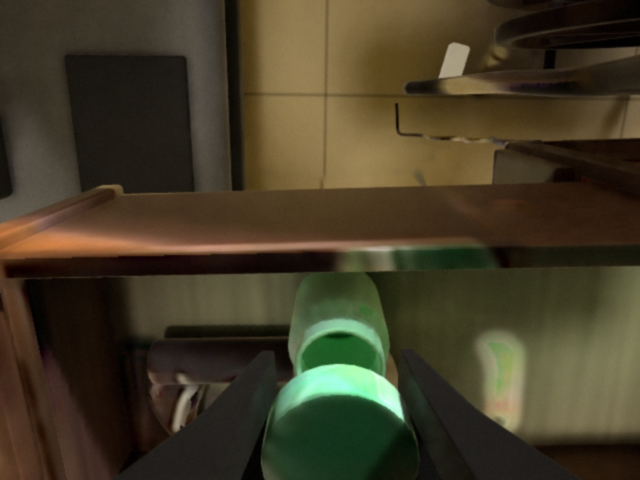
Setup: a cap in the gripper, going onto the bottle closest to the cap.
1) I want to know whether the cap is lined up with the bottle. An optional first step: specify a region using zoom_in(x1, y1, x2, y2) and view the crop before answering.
zoom_in(210, 200, 490, 480)
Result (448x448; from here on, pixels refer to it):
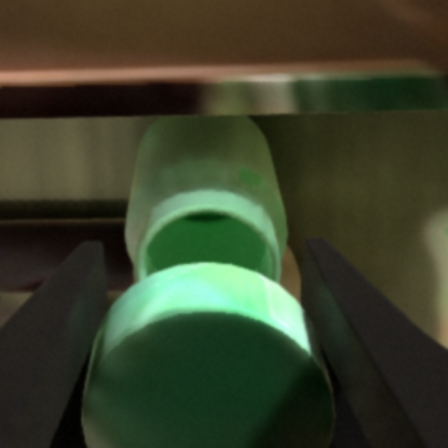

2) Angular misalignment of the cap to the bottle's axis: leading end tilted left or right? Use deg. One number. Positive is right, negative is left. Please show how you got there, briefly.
Leading end at [205, 362]
10 mm back along its center line: [207, 416]
If it were straight, that would be at [207, 417]
The difference has a component of 0.9 px right
At about 8.57 px/mm, that's 0.9 / 8.57 = 0.1 mm
Its rear end leans asin(0.1 / 10) = 1° that way, so its leading end points left
=> -1

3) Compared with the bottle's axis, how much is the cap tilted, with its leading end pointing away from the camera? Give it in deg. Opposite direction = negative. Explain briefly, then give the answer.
If it were straight, the cap would be seen about 37° from end-on
It's seen about 37° from end-on
Its rear end leans 37 - 37 = 0°
=> 0

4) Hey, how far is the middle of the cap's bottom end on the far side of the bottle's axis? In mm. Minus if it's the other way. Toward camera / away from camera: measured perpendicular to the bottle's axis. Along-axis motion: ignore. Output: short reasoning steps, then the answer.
Leading end at [205, 362], bottle at [207, 273]
Gap along the axis ≈ 29.7 mm
Pushed straight on, it lands at [203, 245]
Its miss has a component of 27.4 px toward the camera
Scale that way ≈ 5.33 px/mm
Offset = 27.4 / 5.33 = 5.1 mm
=> -5.1

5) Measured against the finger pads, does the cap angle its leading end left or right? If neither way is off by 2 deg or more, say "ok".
ok
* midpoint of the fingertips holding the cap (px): [203, 272]
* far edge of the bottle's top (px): [208, 337]
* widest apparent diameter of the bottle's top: 149 px
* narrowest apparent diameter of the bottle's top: 130 px
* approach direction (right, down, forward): [0.02, -0.28, 0.96]
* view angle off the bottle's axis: 31 deg
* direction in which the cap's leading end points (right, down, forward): [0.01, -0.27, 0.96]
